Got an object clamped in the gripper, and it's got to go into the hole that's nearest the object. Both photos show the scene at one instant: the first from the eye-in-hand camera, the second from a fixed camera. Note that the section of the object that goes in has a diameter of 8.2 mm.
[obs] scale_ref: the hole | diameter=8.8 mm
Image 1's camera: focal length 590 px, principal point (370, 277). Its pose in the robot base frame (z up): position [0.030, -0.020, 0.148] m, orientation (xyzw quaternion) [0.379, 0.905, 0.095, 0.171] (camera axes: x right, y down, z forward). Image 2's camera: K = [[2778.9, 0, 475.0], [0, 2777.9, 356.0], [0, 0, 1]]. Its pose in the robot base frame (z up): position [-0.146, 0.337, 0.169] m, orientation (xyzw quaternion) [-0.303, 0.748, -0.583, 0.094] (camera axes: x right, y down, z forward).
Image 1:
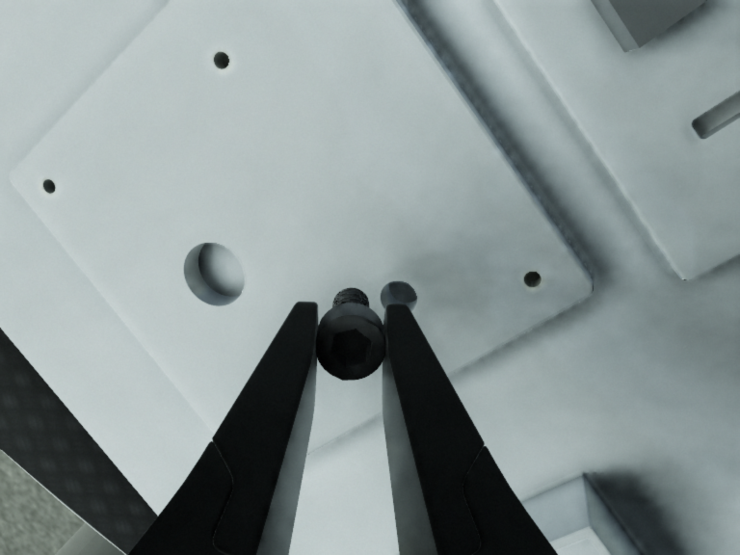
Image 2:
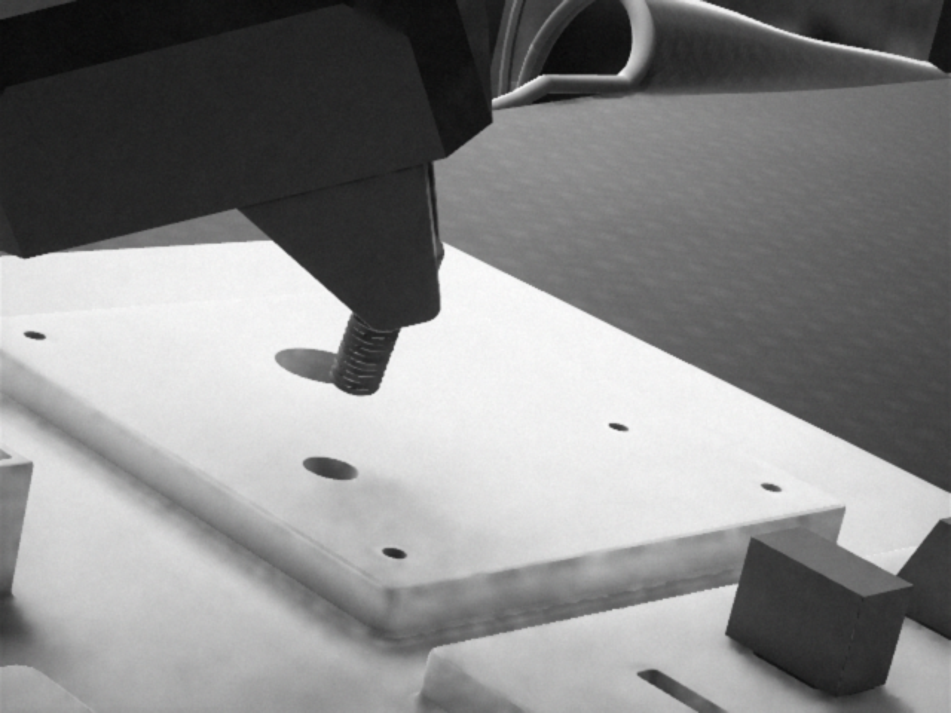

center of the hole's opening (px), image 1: (398, 298)
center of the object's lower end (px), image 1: (351, 304)
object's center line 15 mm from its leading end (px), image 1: (350, 325)
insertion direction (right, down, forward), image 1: [0.24, -0.30, 0.92]
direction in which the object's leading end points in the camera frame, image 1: [-0.03, -0.24, 0.97]
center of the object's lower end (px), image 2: (354, 381)
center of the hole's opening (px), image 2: (331, 467)
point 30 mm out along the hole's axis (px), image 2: (369, 290)
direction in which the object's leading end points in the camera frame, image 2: [-0.31, 0.79, 0.53]
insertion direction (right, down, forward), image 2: [-0.21, 0.93, 0.30]
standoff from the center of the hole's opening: 12 mm
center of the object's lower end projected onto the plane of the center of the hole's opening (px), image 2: (339, 449)
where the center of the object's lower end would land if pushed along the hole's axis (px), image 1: (363, 288)

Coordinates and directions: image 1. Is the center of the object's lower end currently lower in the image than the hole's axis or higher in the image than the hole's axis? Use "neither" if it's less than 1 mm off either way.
higher

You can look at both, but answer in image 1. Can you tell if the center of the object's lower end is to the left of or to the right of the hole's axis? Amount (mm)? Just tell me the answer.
left, 9 mm

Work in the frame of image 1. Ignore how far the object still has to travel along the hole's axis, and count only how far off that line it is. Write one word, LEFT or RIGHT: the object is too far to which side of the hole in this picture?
LEFT

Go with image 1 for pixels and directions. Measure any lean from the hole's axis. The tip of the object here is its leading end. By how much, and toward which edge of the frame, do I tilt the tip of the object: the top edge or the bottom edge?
4° toward the top edge

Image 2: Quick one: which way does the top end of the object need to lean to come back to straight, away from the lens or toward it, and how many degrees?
Away from the lens, 15°

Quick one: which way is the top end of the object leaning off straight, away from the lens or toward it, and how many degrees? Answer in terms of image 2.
Toward the lens, 15°
